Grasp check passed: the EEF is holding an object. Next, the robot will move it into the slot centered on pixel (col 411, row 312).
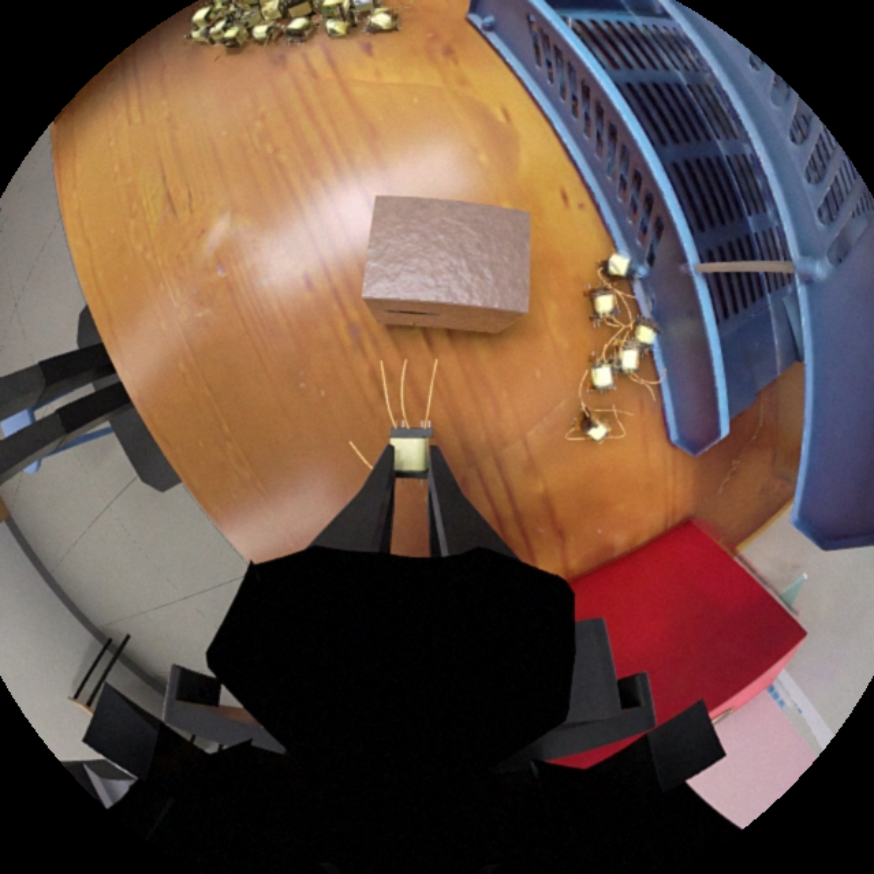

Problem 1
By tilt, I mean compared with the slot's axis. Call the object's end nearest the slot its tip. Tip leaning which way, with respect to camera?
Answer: Away from the camera.
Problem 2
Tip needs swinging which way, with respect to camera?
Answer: Toward the camera.
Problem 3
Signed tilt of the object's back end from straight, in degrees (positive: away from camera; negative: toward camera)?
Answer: -8°
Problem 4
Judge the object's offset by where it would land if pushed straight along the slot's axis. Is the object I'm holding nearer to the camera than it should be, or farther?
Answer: It's nearer than it should be.
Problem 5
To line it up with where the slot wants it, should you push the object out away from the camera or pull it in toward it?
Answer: Push out
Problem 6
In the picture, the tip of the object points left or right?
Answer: left
